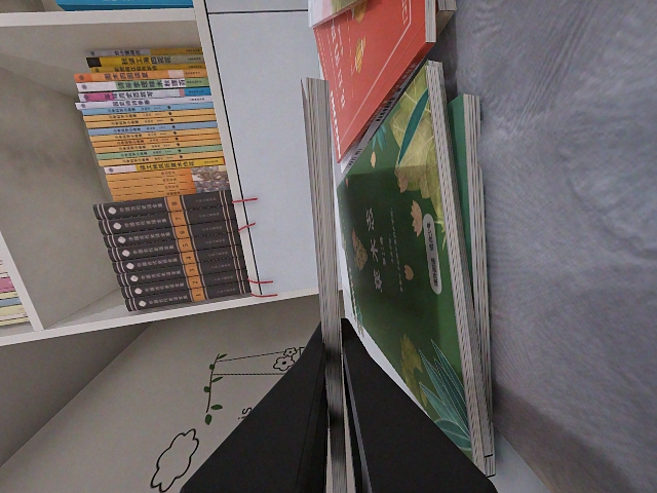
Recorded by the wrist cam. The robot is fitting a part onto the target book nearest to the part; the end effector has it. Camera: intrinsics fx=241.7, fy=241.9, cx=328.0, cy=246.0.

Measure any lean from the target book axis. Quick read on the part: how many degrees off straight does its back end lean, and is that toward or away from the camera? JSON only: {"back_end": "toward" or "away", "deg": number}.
{"back_end": "away", "deg": 8}
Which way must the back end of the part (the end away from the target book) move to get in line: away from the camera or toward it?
Toward it
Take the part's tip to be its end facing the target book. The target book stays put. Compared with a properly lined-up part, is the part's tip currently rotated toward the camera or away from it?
The tip is rotated 8° toward the camera.
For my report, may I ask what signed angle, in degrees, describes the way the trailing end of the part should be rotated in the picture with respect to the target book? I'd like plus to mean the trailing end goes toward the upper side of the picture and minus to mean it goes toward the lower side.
-6°
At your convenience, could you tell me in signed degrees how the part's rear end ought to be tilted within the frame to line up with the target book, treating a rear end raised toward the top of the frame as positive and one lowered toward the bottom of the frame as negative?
-6°
